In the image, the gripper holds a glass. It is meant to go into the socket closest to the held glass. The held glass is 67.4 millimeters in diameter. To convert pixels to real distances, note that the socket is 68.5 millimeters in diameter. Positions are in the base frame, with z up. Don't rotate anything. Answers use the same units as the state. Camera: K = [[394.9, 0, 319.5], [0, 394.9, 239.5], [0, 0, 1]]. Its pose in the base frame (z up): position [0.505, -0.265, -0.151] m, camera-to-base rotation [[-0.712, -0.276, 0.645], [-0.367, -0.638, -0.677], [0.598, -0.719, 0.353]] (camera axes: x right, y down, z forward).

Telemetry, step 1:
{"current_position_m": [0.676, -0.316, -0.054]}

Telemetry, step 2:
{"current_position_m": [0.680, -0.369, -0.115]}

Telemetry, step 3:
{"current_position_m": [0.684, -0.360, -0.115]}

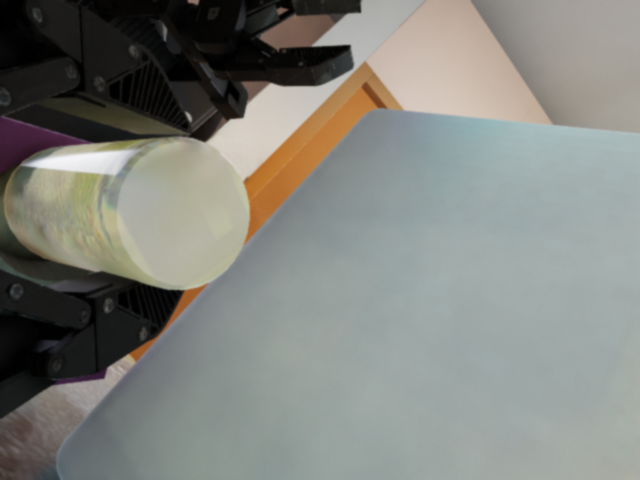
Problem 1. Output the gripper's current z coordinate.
-0.115 m
